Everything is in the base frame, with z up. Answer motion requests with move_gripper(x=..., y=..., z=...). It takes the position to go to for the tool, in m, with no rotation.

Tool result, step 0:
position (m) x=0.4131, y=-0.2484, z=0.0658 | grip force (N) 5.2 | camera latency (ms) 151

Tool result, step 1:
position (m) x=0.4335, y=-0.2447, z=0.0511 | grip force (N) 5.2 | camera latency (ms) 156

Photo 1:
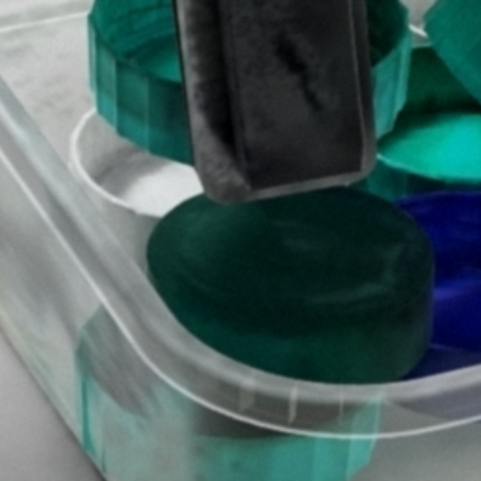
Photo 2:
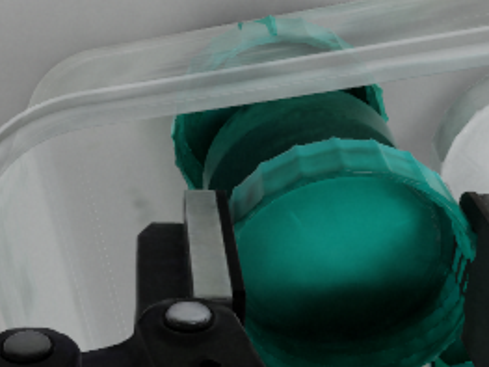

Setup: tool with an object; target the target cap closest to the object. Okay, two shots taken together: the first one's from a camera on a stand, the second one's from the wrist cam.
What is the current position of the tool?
x=0.4335, y=-0.2447, z=0.0511

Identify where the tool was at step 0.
x=0.4131, y=-0.2484, z=0.0658
